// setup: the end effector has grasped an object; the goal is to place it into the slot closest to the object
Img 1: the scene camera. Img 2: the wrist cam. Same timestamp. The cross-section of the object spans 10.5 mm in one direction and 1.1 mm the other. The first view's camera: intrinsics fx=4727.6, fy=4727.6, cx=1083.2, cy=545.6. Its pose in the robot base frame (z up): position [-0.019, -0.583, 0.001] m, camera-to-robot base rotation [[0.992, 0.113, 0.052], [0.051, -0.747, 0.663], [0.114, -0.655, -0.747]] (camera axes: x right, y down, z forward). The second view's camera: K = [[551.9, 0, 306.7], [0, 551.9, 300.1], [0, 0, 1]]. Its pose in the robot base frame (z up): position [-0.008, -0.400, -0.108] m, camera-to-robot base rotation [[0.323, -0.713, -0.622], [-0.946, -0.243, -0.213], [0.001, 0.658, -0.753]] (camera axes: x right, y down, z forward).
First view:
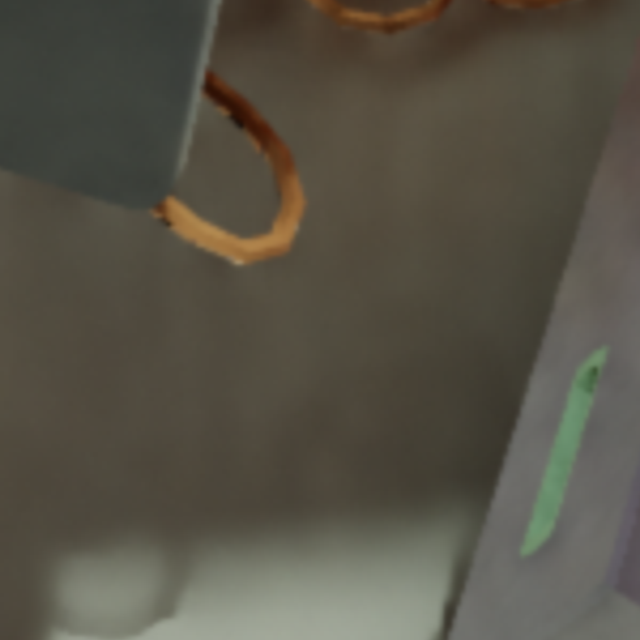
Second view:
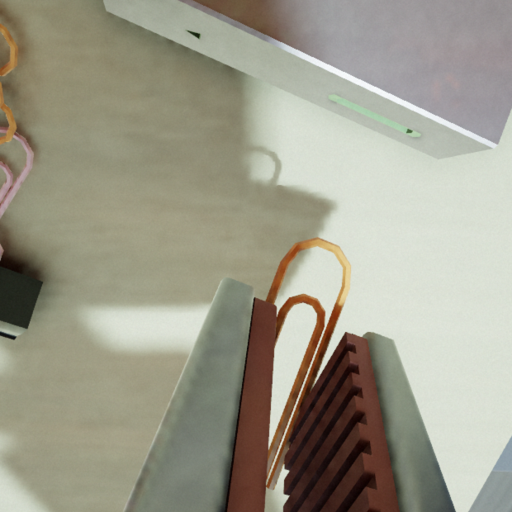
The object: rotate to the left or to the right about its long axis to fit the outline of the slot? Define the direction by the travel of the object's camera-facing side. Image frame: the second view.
right
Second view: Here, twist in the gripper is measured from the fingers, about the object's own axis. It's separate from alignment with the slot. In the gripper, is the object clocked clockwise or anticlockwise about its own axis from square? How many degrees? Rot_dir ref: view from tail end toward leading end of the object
anticlockwise, 0.4°
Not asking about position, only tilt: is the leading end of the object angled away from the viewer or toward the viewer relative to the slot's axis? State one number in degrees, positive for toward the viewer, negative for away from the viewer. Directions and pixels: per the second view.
-4.3
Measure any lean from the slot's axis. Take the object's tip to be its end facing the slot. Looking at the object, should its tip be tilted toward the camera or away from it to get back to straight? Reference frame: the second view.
toward
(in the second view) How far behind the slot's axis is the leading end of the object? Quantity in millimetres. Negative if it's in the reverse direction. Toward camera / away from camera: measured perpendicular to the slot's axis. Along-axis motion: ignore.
-1.6
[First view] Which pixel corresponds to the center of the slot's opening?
(564, 450)
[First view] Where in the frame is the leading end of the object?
(295, 231)
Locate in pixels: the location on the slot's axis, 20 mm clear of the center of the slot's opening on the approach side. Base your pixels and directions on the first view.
(248, 237)
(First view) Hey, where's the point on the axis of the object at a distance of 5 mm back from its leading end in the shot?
(218, 170)
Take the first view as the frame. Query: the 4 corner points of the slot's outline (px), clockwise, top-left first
(576, 379), (602, 359), (552, 523), (525, 542)
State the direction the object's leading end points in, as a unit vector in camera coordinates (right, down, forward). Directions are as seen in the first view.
[0.69, 0.58, 0.43]
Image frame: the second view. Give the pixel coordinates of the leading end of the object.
(328, 241)
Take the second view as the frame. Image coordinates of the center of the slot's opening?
(375, 116)
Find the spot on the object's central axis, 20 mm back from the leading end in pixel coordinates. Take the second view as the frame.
(276, 378)
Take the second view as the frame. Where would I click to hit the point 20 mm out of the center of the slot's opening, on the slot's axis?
(326, 253)
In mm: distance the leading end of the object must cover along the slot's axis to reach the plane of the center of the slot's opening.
18.3 mm
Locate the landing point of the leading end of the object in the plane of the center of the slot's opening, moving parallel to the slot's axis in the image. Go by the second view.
(374, 112)
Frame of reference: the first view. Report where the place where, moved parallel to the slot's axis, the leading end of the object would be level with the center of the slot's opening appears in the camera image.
(584, 427)
